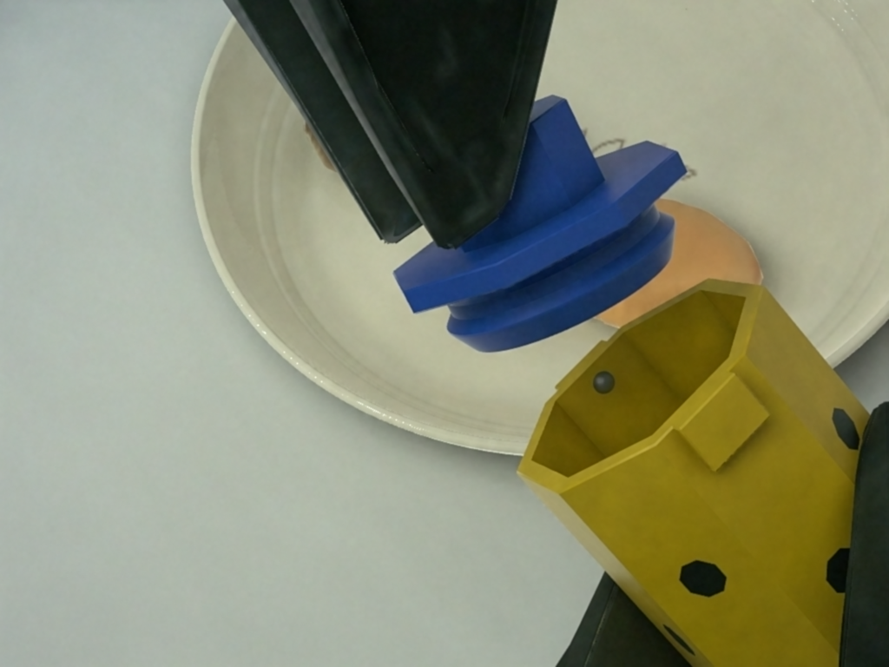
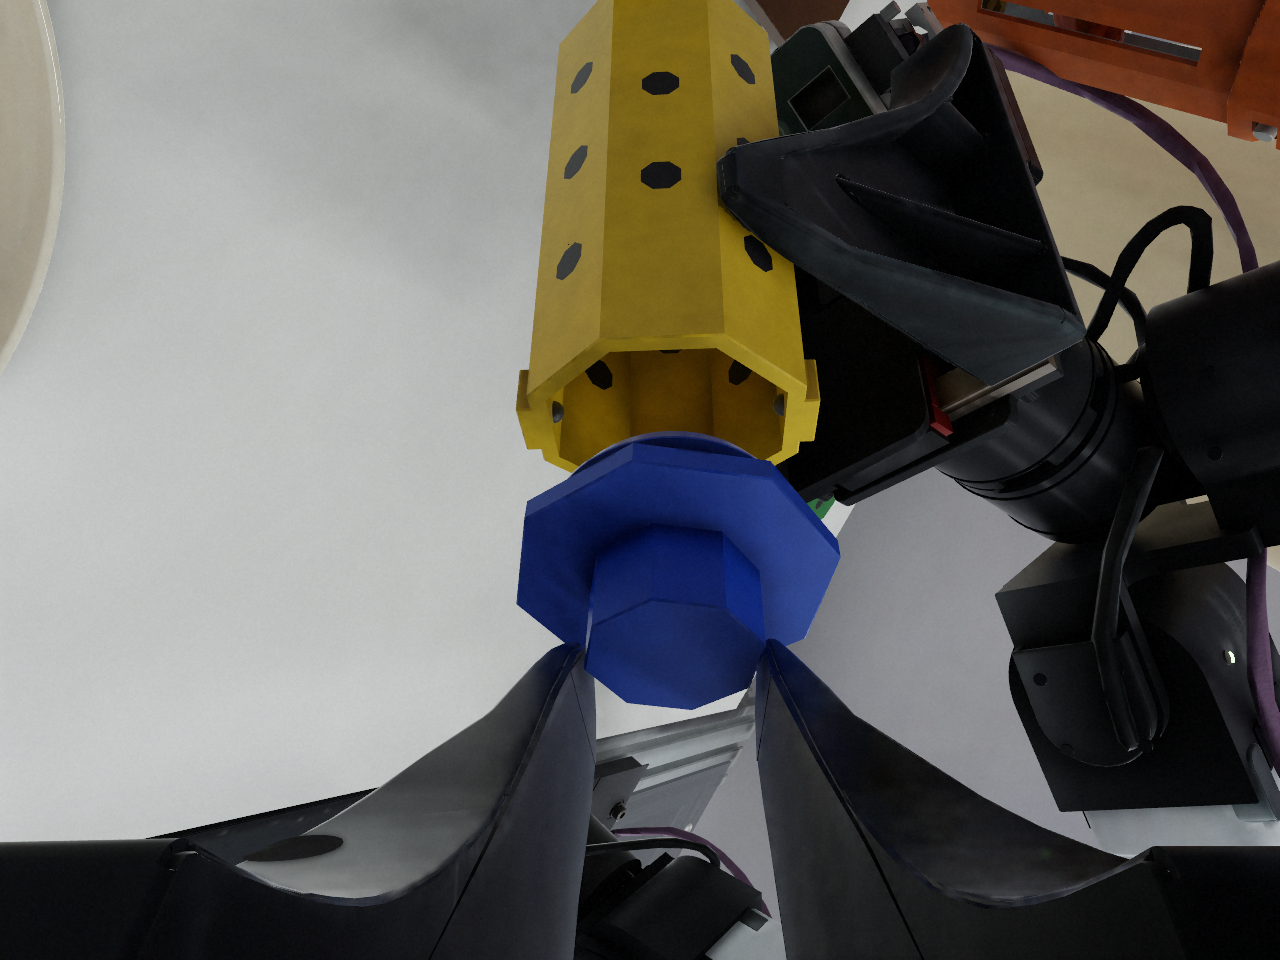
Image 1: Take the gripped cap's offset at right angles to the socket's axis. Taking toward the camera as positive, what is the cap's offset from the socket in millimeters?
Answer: 1 mm
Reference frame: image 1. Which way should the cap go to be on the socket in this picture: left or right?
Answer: left
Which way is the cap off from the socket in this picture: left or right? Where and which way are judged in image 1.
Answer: right
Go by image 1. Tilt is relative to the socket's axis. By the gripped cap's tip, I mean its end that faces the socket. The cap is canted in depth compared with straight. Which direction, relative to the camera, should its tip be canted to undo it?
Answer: Away from the camera
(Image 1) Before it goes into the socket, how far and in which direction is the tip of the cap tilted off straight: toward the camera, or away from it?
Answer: 3.5° toward the camera
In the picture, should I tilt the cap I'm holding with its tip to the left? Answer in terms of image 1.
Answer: No
